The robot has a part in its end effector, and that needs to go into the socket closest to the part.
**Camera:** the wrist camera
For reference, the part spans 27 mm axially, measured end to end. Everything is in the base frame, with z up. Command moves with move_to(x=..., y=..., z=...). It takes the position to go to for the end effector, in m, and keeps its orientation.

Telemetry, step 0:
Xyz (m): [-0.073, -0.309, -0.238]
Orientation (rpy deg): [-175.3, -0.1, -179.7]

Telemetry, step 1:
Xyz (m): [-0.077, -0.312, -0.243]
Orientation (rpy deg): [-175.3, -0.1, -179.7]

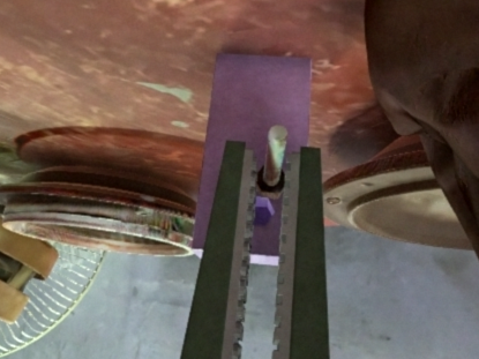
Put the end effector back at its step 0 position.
move_to(x=-0.073, y=-0.309, z=-0.238)

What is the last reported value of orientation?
[-175.3, -0.1, -179.7]
